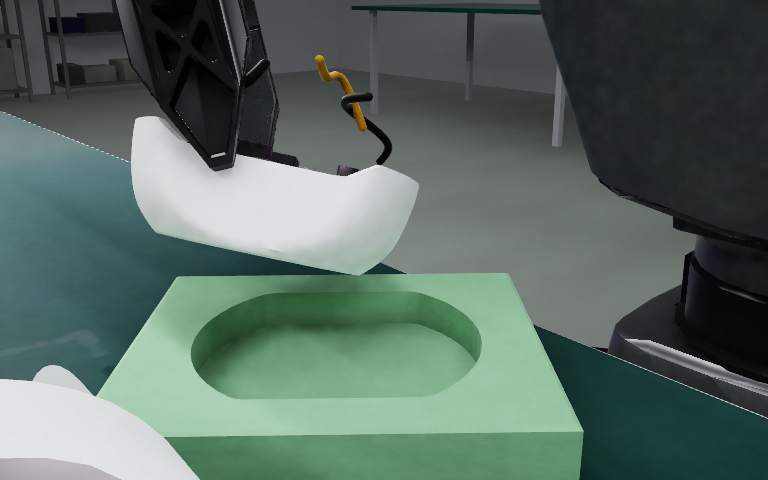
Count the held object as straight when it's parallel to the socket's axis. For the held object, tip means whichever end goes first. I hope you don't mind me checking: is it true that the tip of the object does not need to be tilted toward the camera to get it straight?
Yes

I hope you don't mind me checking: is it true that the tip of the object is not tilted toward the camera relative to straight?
No

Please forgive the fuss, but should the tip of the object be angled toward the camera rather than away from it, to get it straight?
No

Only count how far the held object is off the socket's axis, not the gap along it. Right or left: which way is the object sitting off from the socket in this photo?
left

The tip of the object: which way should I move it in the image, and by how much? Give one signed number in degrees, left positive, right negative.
-15°

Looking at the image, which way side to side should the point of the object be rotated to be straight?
Right

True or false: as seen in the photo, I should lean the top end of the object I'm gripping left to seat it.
True

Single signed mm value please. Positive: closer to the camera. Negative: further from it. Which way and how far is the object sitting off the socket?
-13.4

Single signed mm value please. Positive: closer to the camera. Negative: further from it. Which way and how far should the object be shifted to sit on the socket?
13.4

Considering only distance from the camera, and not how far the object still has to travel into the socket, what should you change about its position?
Move it closer to the camera
